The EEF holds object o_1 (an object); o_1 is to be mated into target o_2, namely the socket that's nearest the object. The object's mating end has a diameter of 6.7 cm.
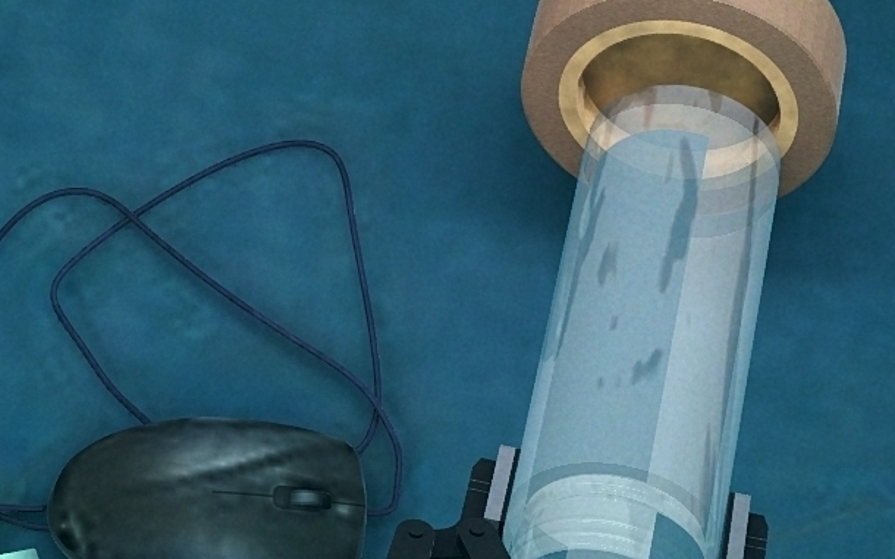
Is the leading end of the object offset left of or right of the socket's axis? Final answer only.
right

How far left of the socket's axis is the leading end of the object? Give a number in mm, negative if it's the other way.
-4.9

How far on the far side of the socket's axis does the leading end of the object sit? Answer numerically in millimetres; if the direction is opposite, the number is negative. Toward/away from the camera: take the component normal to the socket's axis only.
16.6

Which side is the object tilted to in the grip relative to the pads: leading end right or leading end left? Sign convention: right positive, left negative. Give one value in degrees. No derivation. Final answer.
0

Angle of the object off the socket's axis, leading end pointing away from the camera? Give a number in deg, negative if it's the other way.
-1

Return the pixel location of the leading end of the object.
(684, 150)

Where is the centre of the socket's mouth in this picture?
(677, 107)

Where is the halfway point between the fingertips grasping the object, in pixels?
(620, 490)

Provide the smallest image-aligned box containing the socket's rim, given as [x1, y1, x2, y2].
[575, 33, 780, 178]

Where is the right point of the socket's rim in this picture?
(779, 126)

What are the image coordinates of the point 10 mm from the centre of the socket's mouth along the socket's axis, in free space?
(673, 128)

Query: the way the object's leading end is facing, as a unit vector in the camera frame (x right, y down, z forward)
[0.18, -0.74, 0.65]

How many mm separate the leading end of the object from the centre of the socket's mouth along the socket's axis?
3.6 mm

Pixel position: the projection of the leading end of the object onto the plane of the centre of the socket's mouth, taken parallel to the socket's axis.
(685, 143)

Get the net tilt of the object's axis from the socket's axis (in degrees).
1

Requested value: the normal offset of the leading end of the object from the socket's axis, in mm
17.3
